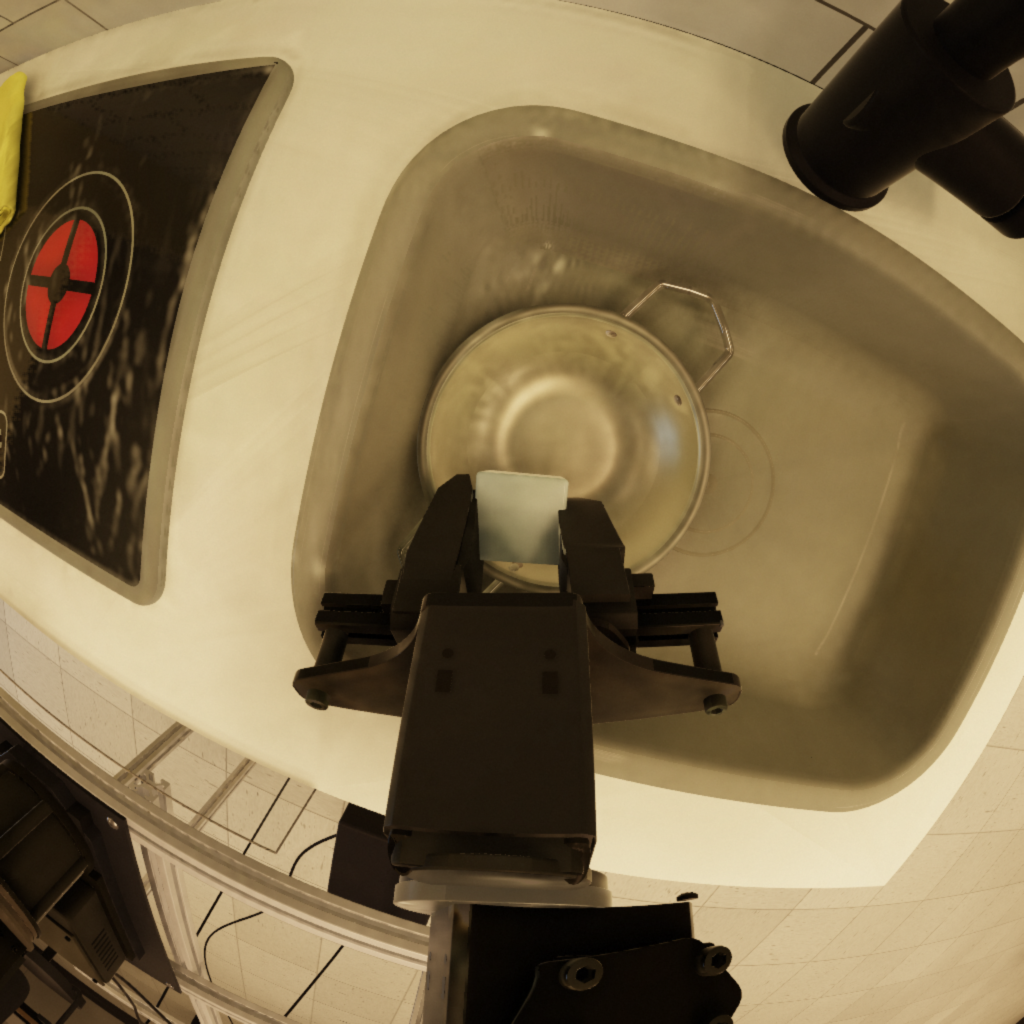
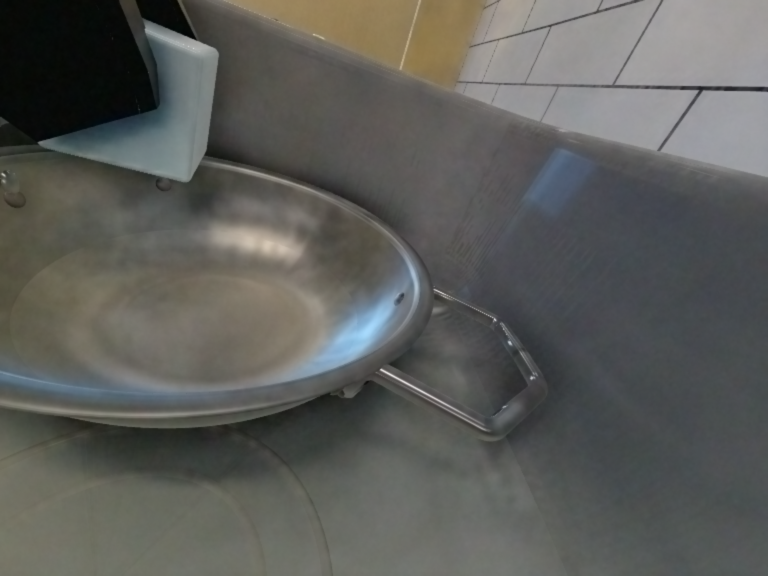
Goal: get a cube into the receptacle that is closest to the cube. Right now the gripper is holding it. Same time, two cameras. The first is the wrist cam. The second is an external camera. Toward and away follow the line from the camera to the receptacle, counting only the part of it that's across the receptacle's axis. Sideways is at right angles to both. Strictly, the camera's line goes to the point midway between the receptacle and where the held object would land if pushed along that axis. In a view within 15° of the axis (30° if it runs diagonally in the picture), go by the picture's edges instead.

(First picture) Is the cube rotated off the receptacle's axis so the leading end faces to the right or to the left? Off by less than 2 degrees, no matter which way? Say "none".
none

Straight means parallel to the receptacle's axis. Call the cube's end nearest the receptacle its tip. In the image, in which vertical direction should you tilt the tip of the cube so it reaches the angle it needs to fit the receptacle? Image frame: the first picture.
Up

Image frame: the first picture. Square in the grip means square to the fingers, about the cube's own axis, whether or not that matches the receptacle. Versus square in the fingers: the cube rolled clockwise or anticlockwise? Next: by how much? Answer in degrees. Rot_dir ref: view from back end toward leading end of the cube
Clockwise, 5 degrees

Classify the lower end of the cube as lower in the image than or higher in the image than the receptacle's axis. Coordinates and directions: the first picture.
Lower

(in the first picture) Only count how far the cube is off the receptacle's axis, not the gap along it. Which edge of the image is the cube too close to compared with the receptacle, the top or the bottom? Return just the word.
bottom
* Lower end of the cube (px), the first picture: (523, 509)
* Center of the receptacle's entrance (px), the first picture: (563, 451)
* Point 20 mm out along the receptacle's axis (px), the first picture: (565, 456)
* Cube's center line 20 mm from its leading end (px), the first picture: (520, 517)
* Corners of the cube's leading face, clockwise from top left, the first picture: (486, 469), (564, 475), (559, 548), (482, 543)
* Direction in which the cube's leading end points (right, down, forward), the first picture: [0.06, -0.12, 0.99]
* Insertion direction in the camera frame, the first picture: [0.08, -0.18, 0.98]
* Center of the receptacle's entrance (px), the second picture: (227, 222)
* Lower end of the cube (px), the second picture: (137, 151)
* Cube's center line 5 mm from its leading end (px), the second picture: (137, 127)
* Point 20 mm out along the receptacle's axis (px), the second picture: (233, 128)
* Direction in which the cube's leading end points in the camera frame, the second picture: [-0.37, 0.80, 0.47]
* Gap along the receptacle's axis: 8 mm
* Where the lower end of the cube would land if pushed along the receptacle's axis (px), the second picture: (140, 187)
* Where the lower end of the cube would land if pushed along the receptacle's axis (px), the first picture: (524, 505)
